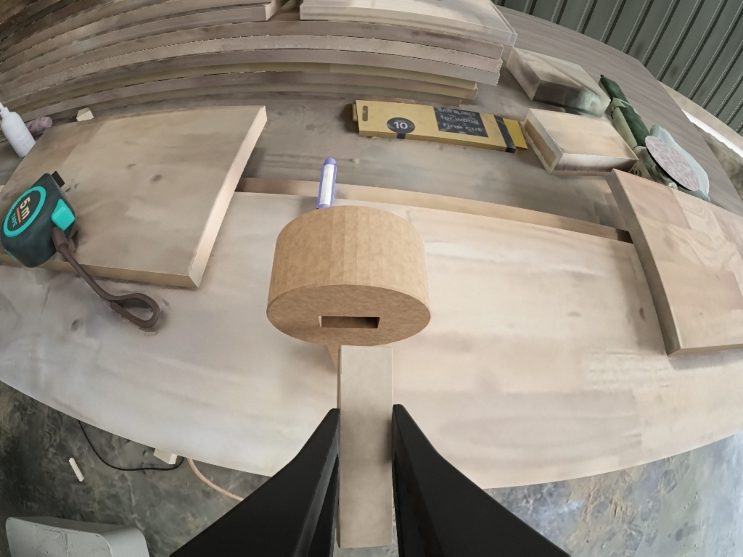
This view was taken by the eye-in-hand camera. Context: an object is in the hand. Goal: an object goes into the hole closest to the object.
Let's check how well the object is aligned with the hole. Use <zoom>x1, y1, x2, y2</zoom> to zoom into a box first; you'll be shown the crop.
<zoom>230, 220, 520, 510</zoom>
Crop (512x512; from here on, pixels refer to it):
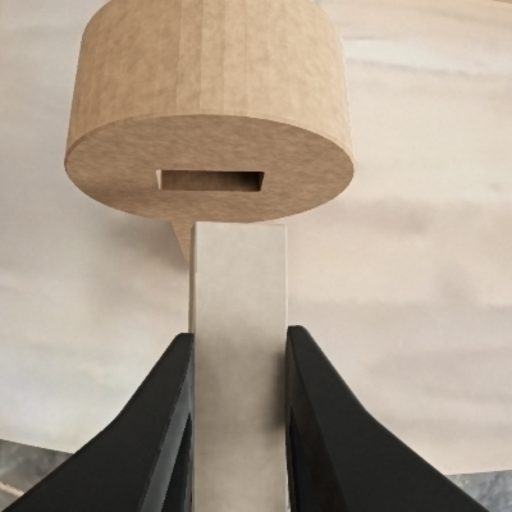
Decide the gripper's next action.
Swing the object's tail end 7° towards the camera, pivoting on its leading end. Roll it 8° counterclockwise, as seen from its tail end. Move the object 6 mm left and 2 mm towards the camera. Then slide it straight in.
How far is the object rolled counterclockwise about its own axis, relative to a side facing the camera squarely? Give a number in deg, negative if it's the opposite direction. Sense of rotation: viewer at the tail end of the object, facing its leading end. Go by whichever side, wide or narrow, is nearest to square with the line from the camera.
-11
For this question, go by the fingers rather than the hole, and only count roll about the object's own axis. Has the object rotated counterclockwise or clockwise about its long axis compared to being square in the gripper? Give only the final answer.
Clockwise
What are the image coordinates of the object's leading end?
[238, 226]
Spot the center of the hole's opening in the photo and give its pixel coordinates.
[210, 181]
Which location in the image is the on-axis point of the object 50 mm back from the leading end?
[236, 478]
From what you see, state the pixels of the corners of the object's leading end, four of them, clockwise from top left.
[195, 220], [287, 224], [277, 231], [190, 227]
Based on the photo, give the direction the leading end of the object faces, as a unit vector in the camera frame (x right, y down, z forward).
[0.00, -0.93, 0.37]
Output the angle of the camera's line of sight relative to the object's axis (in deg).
80°
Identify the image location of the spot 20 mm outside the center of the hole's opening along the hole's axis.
[209, 279]
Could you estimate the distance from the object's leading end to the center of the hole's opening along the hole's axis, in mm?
9 mm
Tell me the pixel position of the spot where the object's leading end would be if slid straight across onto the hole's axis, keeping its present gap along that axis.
[209, 223]
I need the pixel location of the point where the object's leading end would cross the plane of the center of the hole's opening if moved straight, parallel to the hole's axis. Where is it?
[237, 184]
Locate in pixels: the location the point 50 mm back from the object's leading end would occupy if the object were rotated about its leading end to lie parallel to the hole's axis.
[240, 484]
